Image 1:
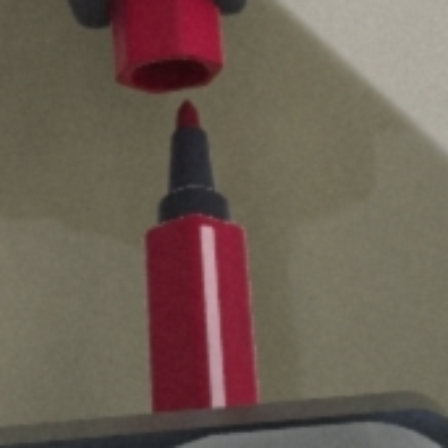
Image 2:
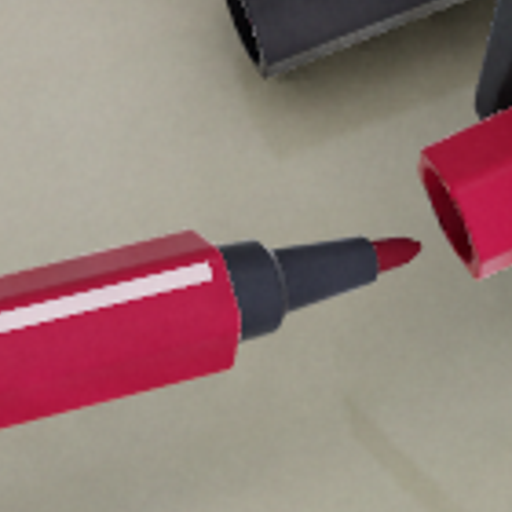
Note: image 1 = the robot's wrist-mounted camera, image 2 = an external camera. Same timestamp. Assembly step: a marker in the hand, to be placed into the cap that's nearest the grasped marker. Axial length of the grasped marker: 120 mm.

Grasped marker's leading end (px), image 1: (186, 100)
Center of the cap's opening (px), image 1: (169, 75)
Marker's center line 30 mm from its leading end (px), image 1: (202, 353)
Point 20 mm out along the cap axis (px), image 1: (185, 258)
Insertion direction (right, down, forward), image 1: [-0.07, -0.92, 0.38]
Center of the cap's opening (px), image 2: (448, 215)
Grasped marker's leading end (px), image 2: (422, 245)
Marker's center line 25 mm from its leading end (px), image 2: (122, 321)
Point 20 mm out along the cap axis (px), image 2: (214, 324)
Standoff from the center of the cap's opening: 3.0 mm
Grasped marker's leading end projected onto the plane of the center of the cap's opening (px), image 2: (457, 229)
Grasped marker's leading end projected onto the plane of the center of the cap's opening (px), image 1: (184, 73)

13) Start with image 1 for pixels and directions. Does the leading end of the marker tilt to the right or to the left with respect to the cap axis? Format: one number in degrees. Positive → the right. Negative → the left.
1.2

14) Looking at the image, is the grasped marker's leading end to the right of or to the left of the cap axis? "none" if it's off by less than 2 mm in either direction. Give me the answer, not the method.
none

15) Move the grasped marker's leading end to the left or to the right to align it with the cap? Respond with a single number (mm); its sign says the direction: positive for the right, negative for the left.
-1.5

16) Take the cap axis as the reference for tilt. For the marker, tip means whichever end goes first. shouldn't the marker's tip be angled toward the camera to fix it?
yes

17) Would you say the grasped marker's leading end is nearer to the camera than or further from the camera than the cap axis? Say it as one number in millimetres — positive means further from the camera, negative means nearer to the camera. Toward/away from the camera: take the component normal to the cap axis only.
0.0

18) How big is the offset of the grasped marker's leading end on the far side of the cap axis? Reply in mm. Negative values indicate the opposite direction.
0.0

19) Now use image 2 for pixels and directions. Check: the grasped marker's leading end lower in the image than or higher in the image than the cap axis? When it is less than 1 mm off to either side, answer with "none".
Lower
